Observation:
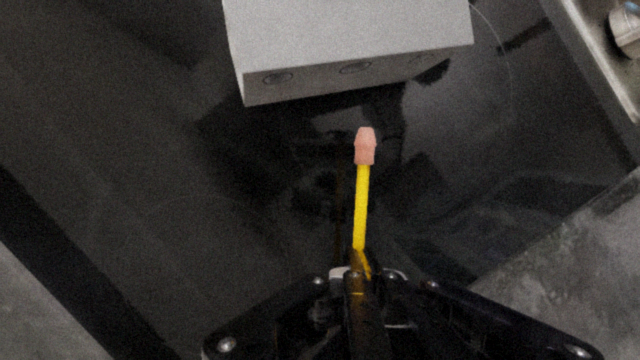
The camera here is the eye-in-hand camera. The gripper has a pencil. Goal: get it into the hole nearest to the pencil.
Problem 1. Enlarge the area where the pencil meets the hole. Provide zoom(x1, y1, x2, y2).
zoom(300, 10, 500, 210)
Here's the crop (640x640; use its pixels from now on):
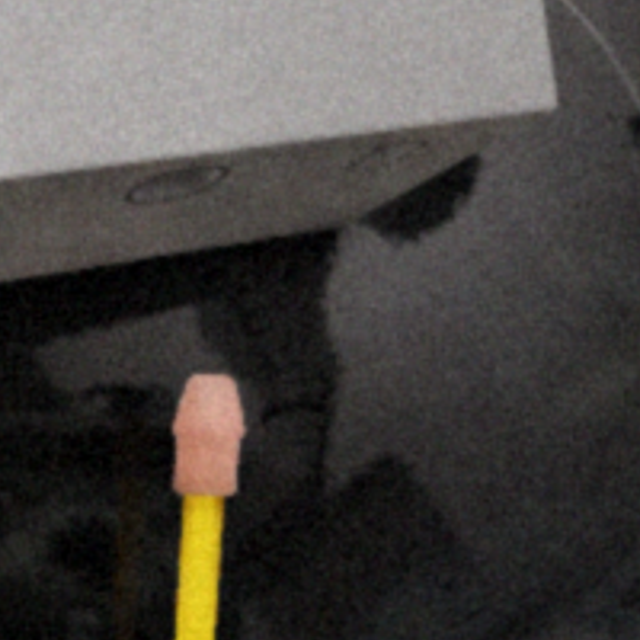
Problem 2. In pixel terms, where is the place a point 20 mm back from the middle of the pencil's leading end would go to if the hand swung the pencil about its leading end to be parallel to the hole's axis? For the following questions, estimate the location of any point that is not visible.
(232, 478)
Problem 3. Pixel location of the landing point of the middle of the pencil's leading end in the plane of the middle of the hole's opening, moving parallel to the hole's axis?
(173, 186)
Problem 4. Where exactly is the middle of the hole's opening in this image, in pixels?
(176, 185)
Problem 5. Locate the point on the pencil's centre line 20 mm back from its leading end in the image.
(205, 480)
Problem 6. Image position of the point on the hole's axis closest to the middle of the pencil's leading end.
(214, 375)
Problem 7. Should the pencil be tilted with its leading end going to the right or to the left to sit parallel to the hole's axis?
Left
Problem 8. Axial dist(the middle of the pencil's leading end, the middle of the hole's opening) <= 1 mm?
No
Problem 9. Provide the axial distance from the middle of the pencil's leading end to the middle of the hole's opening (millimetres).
35
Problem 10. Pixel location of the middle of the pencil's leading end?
(211, 375)
